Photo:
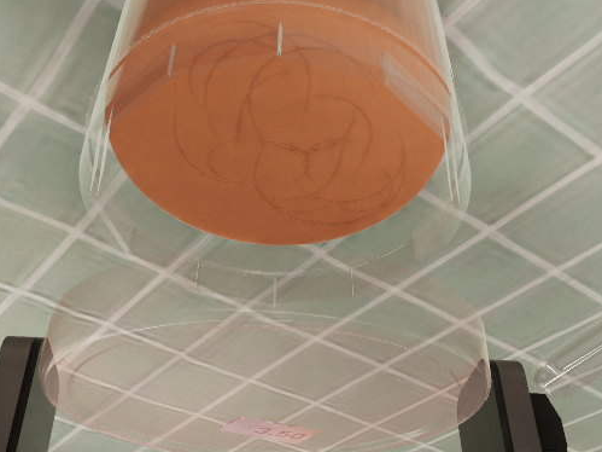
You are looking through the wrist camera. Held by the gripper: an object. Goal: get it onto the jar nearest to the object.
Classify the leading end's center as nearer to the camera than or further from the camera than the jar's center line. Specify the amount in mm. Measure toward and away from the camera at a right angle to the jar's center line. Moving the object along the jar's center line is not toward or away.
13.6 mm further
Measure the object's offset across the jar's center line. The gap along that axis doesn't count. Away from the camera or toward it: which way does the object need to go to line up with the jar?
toward
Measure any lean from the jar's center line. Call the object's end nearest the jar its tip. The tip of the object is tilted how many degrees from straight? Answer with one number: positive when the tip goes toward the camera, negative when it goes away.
+8.4°
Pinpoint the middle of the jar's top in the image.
(275, 203)
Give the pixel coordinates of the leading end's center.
(268, 351)
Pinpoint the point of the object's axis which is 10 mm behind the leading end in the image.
(267, 401)
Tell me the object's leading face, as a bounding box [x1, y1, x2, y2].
[48, 245, 484, 415]
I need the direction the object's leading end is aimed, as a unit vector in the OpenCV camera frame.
[0.00, -0.85, 0.53]
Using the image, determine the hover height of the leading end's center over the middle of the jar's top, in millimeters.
26.3
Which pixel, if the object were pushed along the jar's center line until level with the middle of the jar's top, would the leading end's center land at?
(272, 245)
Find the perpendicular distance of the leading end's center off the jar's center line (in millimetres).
13.6
